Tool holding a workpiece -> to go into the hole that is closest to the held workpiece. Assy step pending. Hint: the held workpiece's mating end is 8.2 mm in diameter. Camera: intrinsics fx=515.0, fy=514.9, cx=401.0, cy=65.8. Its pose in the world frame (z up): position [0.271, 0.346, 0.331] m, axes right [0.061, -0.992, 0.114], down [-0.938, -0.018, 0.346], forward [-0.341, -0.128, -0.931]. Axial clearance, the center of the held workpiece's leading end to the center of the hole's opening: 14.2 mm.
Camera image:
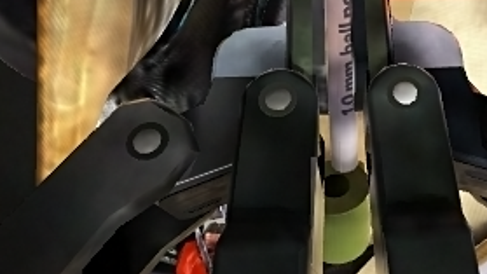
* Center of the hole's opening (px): [335, 185]
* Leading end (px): [344, 162]
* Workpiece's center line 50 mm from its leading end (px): [340, 27]
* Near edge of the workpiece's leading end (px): [345, 173]
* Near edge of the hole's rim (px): [335, 197]
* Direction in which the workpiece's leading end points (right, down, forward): [-0.05, 0.78, 0.63]
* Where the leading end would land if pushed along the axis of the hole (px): [346, 193]
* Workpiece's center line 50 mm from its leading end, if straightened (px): [337, 22]
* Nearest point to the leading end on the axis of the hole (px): [333, 155]

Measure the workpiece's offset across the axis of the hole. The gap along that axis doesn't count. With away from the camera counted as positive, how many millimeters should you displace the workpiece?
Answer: 3.5 mm

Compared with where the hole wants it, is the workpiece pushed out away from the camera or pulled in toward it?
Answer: Pulled in

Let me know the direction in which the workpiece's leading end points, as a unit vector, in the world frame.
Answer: [-0.95, -0.05, -0.32]

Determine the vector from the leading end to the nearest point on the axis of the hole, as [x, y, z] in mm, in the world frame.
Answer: [0.7, 3.6, -3.3]

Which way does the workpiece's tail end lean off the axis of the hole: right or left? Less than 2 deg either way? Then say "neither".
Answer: neither
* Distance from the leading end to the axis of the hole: 4.9 mm
